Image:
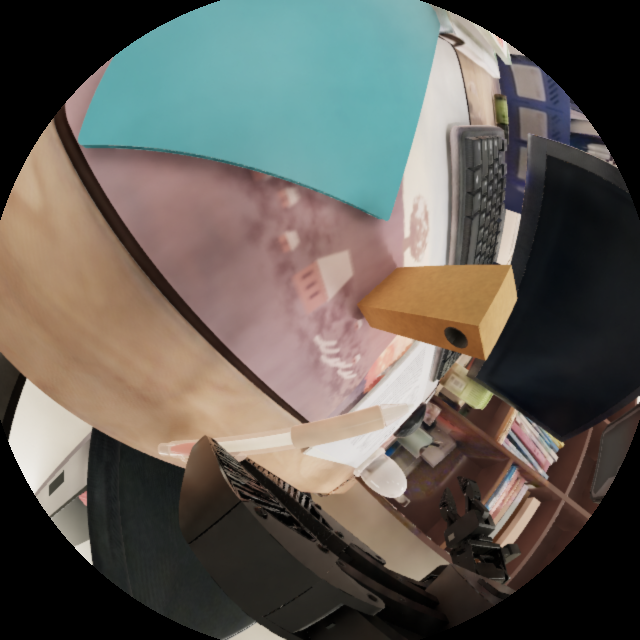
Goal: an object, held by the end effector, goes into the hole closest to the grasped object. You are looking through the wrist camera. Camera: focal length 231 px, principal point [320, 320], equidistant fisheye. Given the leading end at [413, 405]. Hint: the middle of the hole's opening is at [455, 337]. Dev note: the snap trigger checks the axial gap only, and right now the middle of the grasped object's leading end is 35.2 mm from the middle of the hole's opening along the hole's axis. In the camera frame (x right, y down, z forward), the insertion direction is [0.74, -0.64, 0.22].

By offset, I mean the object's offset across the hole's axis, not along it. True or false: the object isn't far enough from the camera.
False
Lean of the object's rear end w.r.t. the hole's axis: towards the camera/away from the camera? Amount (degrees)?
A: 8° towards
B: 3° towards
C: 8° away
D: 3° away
D
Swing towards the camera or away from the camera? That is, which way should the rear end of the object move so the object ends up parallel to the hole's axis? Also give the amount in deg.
Towards, 3°
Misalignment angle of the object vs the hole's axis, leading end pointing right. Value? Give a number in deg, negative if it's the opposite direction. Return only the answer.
30
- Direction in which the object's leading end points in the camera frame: [0.95, -0.30, -0.09]
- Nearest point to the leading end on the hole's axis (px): [408, 397]
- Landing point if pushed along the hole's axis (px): [459, 346]
